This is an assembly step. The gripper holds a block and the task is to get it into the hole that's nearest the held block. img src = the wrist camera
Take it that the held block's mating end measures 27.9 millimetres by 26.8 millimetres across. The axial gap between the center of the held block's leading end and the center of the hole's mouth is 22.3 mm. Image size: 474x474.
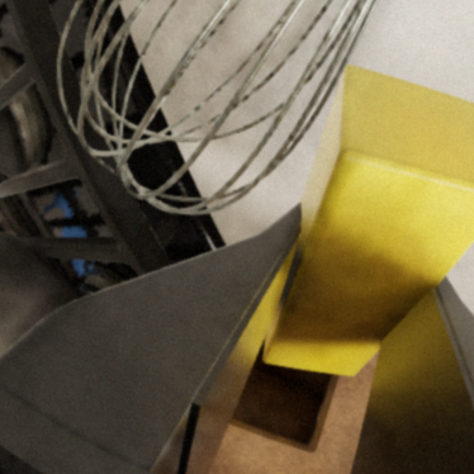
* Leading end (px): (311, 331)
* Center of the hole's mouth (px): (277, 390)
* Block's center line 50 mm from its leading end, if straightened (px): (341, 211)
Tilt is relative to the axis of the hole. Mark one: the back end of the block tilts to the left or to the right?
right
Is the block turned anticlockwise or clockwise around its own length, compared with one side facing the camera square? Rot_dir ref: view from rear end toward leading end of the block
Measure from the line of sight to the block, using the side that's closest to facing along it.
Anticlockwise
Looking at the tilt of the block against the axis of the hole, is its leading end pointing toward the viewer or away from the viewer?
Away
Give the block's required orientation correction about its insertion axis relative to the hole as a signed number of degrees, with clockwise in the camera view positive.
14°
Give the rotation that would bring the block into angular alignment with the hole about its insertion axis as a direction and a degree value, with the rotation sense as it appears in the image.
clockwise 14 deg
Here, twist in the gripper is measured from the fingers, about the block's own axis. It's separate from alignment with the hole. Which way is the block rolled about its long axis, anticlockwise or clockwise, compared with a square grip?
Anticlockwise
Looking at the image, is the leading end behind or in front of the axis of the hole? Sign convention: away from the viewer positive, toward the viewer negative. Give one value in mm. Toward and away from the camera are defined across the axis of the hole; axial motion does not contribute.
12.1
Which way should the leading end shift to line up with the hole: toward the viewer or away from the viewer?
Toward
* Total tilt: 10°
